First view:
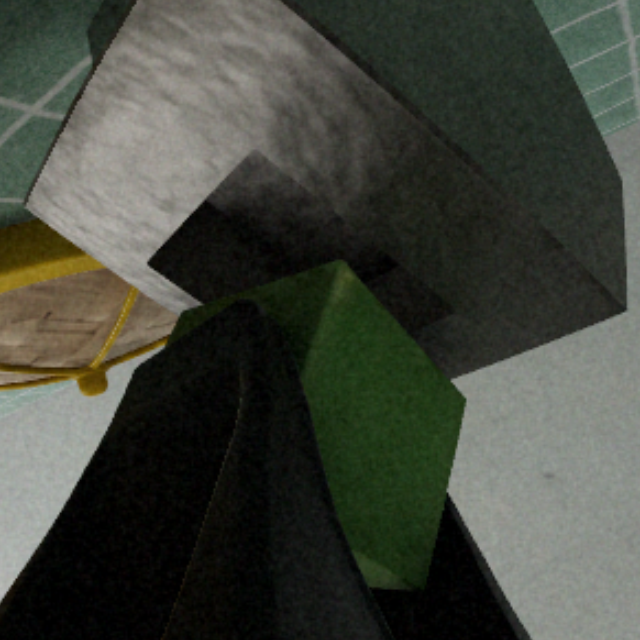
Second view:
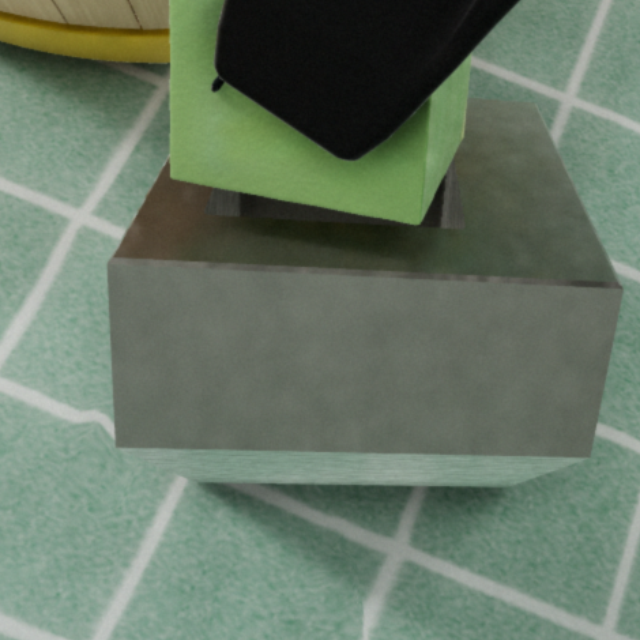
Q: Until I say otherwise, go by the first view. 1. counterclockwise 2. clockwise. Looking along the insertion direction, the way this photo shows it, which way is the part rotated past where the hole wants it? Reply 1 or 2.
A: 2
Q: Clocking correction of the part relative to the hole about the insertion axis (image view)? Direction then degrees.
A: CCW 14 deg
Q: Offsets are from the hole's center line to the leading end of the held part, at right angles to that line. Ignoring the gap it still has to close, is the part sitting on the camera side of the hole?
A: No
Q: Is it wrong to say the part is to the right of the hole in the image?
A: No
